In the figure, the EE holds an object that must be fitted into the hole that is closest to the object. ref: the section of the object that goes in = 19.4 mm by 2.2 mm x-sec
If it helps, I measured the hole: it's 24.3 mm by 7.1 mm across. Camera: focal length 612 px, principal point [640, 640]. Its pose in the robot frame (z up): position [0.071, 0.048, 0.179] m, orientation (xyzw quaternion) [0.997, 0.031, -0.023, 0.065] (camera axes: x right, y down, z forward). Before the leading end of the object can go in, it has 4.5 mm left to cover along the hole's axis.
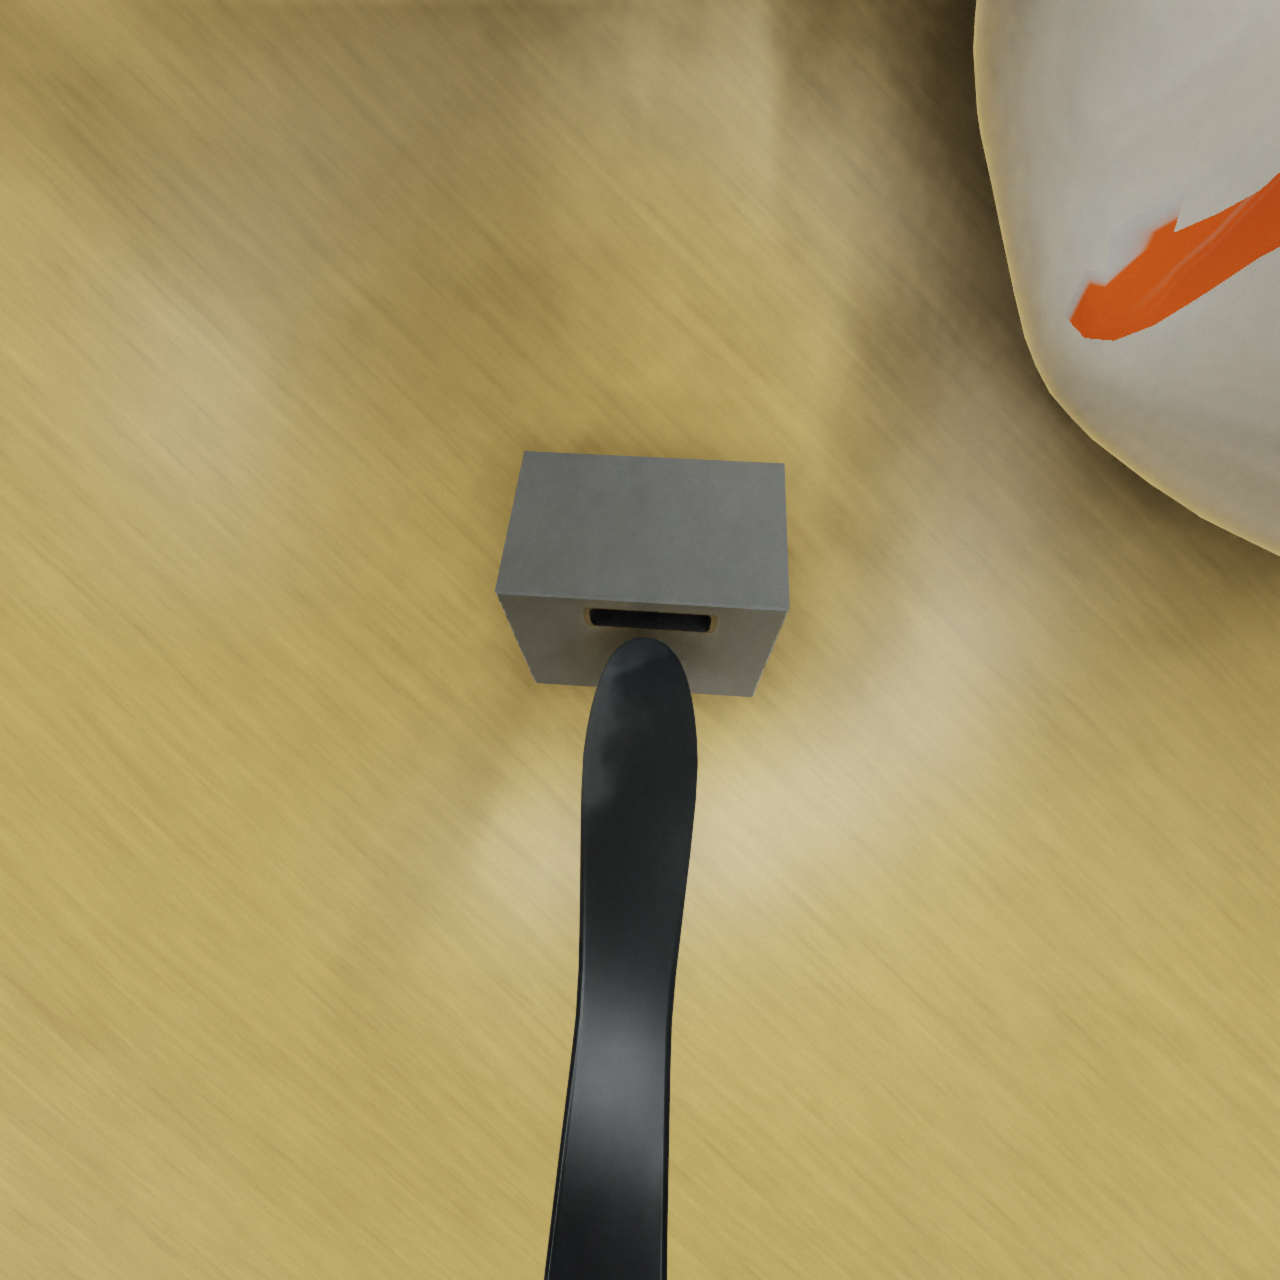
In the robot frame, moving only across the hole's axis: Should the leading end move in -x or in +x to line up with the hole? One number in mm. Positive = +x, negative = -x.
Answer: 0.3
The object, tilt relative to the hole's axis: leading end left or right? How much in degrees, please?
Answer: 0.8 degrees left
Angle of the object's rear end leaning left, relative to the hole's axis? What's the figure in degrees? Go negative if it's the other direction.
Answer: -0.8
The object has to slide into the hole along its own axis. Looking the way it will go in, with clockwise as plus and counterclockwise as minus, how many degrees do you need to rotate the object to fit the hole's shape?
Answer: -6.6°
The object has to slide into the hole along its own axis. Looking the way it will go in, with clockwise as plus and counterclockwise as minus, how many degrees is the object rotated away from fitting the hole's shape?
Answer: +6.6°
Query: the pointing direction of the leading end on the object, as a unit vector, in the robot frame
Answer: [-0.02, 0.76, -0.65]
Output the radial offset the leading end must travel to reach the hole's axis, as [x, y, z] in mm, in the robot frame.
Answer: [0.3, -0.3, -0.4]
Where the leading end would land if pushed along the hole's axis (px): [648, 619]
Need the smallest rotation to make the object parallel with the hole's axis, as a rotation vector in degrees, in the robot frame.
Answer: [7, -1, -1]
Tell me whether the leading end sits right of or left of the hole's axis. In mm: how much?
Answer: 0.3 mm left
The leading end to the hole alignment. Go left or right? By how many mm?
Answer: 0.3 mm right
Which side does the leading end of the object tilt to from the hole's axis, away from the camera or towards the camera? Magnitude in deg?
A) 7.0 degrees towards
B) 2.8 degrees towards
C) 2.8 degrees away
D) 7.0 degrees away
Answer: D
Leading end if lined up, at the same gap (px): [648, 640]
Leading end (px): [647, 639]
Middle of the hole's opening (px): [650, 620]
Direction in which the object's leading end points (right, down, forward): [0.06, -0.84, 0.55]
